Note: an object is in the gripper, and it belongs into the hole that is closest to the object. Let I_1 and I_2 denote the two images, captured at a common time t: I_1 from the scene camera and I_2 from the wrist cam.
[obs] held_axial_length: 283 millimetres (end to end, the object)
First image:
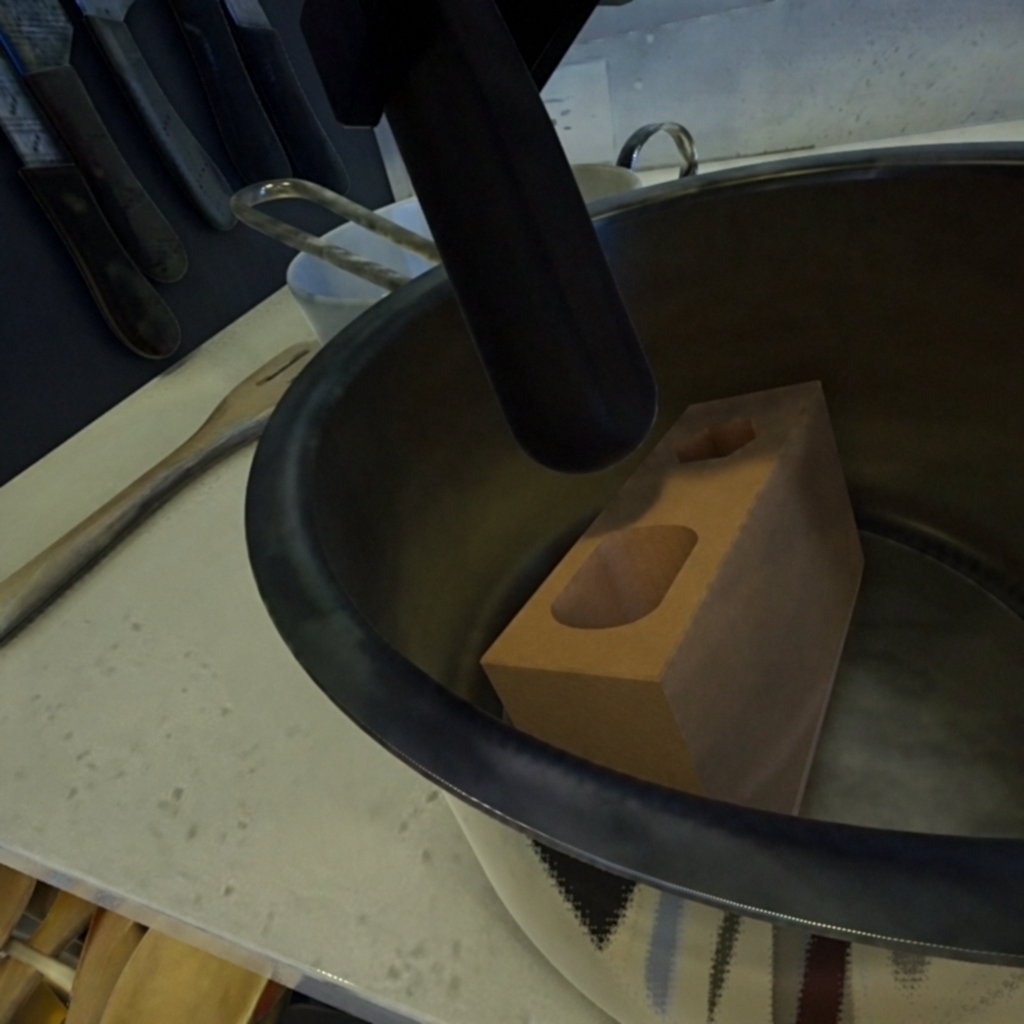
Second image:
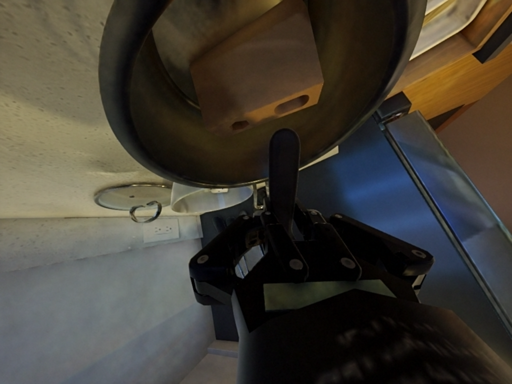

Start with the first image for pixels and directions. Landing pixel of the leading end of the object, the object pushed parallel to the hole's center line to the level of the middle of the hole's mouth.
(638, 542)
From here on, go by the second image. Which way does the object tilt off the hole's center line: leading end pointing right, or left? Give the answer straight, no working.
right
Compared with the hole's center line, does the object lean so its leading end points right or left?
right
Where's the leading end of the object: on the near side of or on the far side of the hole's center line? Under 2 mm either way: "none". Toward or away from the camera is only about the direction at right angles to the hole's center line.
none
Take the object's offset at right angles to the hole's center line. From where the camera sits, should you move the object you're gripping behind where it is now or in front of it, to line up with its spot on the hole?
In front
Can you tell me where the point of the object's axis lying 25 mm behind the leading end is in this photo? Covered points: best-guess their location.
(283, 155)
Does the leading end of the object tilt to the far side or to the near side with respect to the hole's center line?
near side
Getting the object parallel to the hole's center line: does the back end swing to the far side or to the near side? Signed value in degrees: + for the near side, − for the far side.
+13
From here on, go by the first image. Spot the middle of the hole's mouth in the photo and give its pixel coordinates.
(624, 572)
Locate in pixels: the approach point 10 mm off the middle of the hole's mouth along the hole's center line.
(604, 524)
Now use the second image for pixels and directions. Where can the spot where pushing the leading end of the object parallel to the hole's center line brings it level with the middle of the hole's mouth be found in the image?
(280, 110)
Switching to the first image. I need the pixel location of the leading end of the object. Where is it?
(609, 468)
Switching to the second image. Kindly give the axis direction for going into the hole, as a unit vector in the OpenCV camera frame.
[-0.25, -0.97, -0.05]
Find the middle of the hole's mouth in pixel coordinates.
(291, 105)
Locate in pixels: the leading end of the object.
(284, 127)
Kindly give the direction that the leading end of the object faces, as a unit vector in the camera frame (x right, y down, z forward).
[-0.03, -0.94, -0.33]
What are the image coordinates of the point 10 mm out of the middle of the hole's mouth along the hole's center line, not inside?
(293, 116)
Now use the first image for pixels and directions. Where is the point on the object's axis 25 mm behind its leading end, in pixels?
(554, 339)
